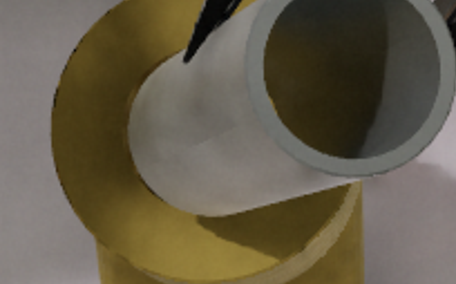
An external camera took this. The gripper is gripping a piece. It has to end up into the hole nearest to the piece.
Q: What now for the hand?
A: Swing the piece's tail end 14 degrees left, pivoting on its leading end. Shift the piece 2 mm left and 2 mm up in the image. Then guide it straight in.
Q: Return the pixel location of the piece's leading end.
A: [211, 132]
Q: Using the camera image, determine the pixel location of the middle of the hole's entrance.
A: [206, 129]
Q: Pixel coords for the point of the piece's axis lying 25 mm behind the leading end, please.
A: [249, 115]
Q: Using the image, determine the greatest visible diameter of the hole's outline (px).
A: 169 px
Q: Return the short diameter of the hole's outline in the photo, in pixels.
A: 165 px
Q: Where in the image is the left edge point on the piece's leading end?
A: [127, 130]
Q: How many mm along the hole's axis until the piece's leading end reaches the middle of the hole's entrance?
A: Hard to tell from nearly end-on: roughly 0 to 32 mm. A side view would help.
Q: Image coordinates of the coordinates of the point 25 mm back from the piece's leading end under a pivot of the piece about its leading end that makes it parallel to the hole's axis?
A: [198, 109]
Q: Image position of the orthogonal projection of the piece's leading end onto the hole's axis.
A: [199, 118]
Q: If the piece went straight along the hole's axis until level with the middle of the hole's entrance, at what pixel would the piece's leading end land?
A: [217, 143]
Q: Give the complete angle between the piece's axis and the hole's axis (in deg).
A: 14 degrees
